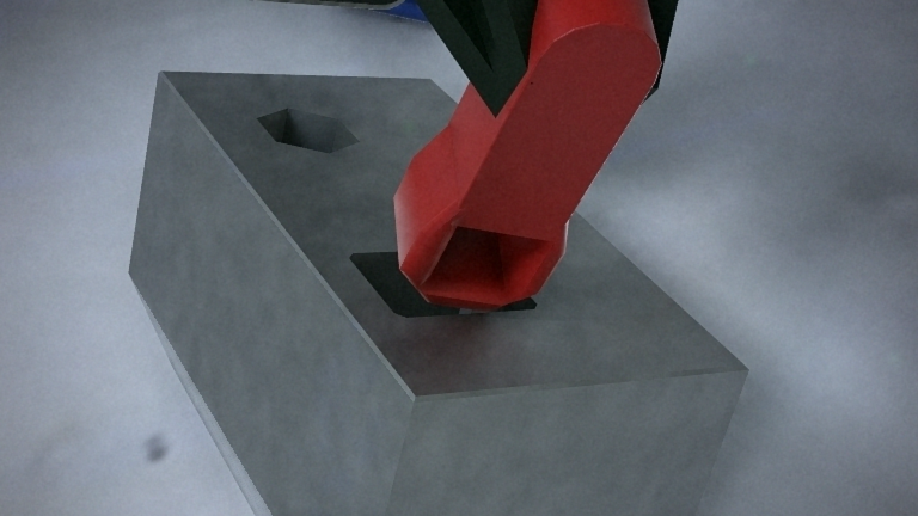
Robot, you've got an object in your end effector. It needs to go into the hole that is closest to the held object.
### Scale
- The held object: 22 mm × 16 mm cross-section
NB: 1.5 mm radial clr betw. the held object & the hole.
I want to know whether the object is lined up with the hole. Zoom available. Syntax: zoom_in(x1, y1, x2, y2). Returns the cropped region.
zoom_in(240, 0, 730, 490)
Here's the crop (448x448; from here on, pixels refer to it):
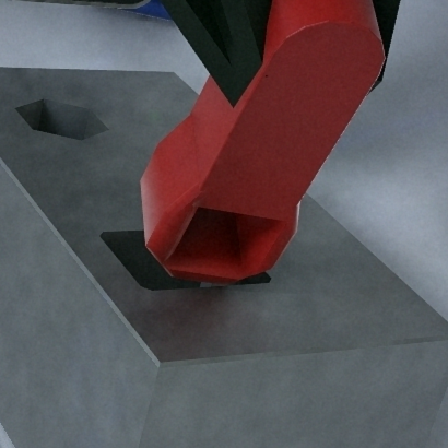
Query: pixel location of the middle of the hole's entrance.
(185, 257)
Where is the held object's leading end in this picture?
(193, 247)
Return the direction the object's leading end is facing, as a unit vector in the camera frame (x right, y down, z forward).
[-0.34, 0.61, 0.71]
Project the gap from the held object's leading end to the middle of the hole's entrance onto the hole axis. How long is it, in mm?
3.1 mm
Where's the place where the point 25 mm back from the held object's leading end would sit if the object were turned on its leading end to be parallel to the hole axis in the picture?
(229, 109)
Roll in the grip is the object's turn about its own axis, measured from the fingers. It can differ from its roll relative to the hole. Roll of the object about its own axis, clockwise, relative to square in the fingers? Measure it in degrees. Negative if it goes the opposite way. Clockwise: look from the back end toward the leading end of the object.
11
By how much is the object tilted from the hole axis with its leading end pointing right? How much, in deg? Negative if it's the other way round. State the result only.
-10
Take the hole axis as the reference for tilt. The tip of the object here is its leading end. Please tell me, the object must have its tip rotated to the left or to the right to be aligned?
To the right.
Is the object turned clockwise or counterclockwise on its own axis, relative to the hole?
Clockwise
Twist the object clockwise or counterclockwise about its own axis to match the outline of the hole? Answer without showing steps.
Counterclockwise
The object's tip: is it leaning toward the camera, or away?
away
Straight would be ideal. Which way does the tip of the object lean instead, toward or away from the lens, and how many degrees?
Away from the lens, 20°
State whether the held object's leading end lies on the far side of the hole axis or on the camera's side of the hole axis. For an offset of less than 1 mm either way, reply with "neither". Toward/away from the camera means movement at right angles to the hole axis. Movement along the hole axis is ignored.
Camera's side
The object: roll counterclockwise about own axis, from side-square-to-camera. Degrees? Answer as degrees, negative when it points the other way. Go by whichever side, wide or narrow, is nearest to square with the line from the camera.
27
